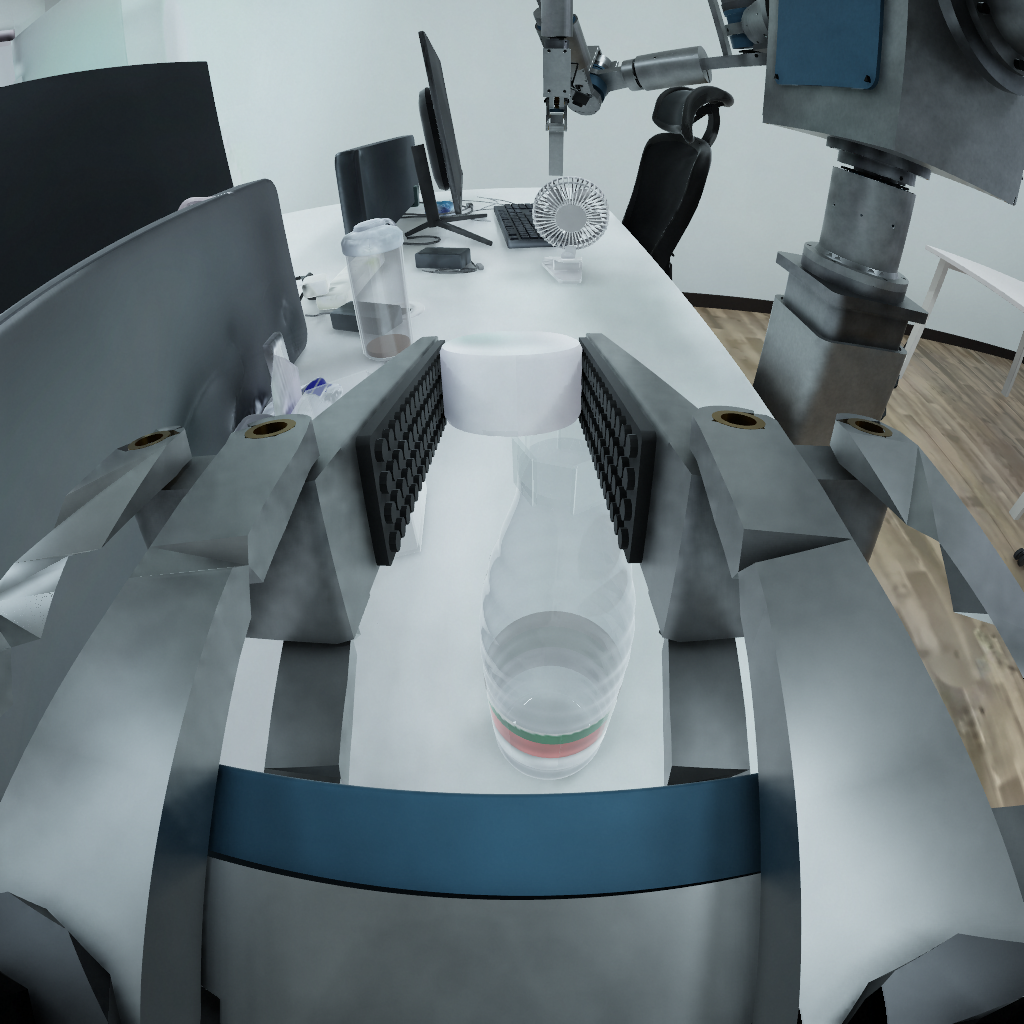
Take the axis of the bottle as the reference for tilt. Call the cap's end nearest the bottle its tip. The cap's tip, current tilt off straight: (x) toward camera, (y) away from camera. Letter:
x

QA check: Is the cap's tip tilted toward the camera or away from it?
The tip is tilted 16° toward the camera.

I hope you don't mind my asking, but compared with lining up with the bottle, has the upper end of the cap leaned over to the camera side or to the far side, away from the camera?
Far side

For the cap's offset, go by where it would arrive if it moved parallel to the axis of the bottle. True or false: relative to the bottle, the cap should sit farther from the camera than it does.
True

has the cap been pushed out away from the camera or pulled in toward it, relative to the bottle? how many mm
pulled in toward the camera, 1.0 mm

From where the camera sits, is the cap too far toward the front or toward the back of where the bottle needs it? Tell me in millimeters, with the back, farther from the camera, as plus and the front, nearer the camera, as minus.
-1.0 mm

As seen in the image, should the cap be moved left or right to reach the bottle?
Right

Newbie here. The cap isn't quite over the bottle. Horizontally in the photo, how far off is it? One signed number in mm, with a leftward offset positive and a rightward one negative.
+13.5 mm

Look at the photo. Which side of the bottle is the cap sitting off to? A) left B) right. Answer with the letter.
A
